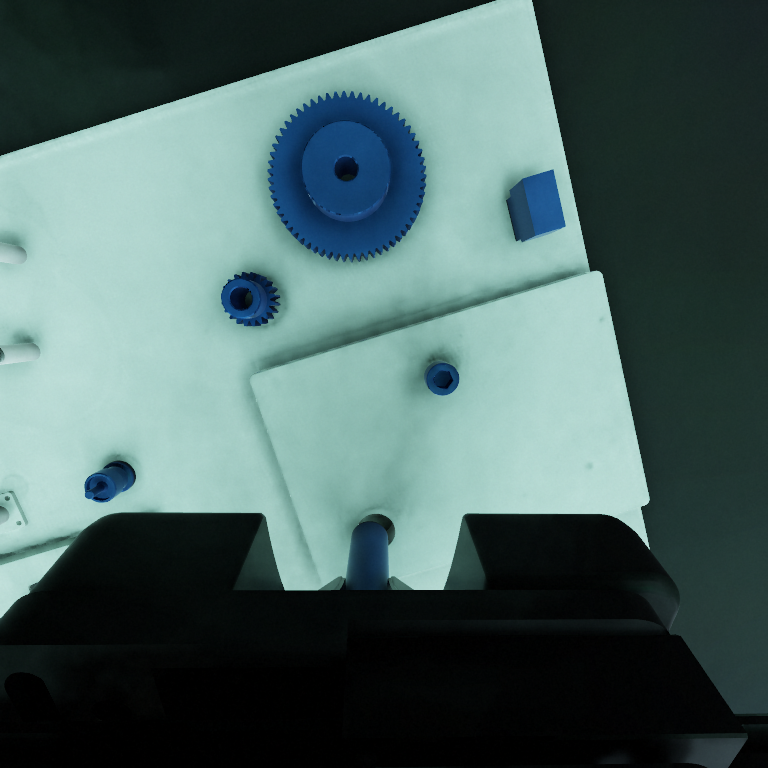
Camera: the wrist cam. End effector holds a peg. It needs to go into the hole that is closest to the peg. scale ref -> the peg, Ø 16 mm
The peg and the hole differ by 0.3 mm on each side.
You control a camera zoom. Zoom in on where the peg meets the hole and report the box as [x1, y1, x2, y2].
[310, 480, 420, 590]
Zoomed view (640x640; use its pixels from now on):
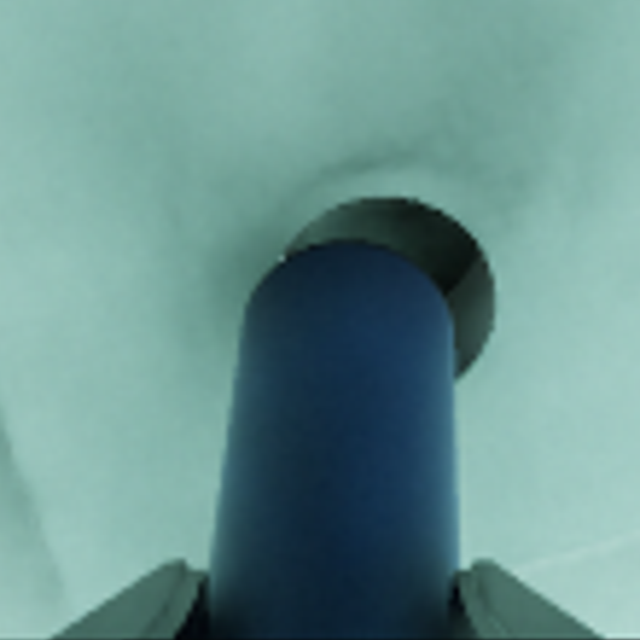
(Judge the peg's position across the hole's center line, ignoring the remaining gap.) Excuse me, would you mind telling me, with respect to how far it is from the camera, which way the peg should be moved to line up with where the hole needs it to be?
Nearer the camera
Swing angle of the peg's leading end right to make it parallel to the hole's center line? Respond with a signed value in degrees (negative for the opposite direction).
-1
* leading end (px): (347, 336)
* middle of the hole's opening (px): (383, 303)
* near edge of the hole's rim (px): (382, 197)
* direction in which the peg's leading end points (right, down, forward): [-0.01, -0.15, 0.99]
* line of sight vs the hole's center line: 28°
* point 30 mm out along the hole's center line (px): (388, 537)
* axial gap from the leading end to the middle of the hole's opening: 1.5 mm
